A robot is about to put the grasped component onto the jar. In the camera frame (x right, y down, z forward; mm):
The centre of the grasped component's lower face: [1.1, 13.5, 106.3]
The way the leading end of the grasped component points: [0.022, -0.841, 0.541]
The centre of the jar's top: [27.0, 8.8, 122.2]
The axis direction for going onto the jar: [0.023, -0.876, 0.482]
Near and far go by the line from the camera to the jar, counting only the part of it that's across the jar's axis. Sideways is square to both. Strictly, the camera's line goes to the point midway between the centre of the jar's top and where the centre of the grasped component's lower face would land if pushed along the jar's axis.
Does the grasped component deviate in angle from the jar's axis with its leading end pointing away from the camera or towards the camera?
Away

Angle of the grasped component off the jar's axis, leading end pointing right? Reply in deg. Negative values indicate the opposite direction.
-0.5

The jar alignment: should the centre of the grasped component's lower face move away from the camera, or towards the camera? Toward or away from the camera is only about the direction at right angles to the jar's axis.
Away

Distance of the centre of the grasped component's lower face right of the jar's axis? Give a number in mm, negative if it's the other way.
-24.0
